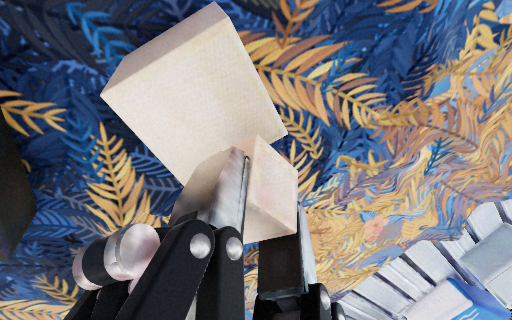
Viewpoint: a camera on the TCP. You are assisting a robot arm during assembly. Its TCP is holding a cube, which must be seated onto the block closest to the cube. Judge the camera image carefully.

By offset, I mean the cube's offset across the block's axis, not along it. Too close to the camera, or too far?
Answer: Too far.
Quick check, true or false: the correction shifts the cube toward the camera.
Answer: True
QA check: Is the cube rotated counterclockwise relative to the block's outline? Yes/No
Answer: Yes
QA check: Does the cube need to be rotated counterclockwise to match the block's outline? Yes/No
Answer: No
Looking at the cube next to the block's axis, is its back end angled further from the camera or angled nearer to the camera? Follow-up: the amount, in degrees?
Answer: 16° further
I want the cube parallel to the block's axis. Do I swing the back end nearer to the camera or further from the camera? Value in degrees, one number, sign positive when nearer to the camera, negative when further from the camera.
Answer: 16
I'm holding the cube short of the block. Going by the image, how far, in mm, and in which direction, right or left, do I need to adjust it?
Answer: 15.0 mm, left
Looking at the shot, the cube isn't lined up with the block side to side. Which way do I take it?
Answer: Left
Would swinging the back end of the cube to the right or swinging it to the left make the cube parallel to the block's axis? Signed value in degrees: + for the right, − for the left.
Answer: 21
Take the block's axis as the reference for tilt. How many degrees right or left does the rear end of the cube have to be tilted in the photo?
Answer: 21° right.
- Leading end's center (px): [252, 164]
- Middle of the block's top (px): [204, 117]
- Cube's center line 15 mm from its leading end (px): [247, 193]
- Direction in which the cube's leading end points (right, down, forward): [0.11, -0.79, 0.61]
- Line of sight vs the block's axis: 25°
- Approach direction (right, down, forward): [-0.21, -0.55, 0.81]
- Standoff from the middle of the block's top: 15.5 mm
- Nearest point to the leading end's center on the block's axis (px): [207, 133]
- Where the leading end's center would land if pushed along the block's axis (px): [245, 146]
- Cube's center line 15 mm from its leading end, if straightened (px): [259, 185]
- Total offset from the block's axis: 25.4 mm
